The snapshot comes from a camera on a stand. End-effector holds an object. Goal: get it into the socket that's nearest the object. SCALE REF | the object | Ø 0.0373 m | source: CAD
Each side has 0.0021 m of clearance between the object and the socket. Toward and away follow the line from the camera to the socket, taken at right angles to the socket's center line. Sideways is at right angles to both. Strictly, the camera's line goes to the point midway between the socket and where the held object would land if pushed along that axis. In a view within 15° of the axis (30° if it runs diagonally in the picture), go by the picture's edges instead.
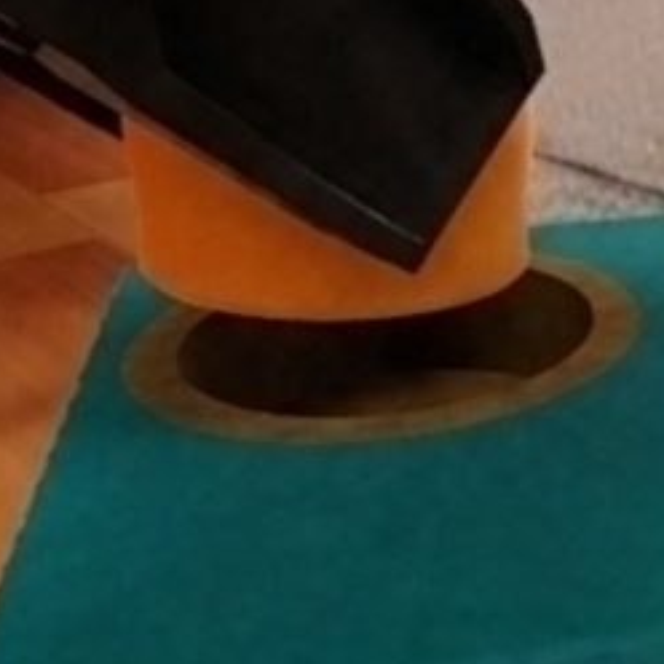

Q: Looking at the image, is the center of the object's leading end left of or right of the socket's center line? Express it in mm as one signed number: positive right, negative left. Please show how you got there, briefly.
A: Leading end at (343, 261), socket at (394, 326)
Gap along the axis ≈ 8.0 mm
Pushed straight in, it lands at (353, 333)
Its miss has a component of 40.7 px left
Scale that way ≈ 10.11 px/mm
Offset = 40.7 / 10.11 = 4.0 mm
Answer: -4.0

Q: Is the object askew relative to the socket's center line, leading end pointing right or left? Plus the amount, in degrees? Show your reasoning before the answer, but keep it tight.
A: Leading end at (343, 261)
10 mm back along its center line: (339, 165)
If it were straight, that would be at (330, 166)
The difference has a component of 9.8 px right
At about 10.77 px/mm, that's 9.8 / 10.77 = 0.9 mm
Its top leans asin(0.9 / 10) = 5° that way, so its leading end points left
Answer: 5° left

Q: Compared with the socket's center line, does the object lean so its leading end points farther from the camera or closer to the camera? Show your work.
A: Leading end at (343, 261)
10 mm back along its center line: (339, 165)
If it were straight, that would be at (330, 166)
The difference has a component of 1.1 px farther from the camera
At about 2.76 px/mm, that's 1.1 / 2.76 = 0.4 mm
Its top leans asin(0.4 / 10) = 2° that way, so its leading end points closer to the camera
Answer: closer
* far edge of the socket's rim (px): (382, 260)
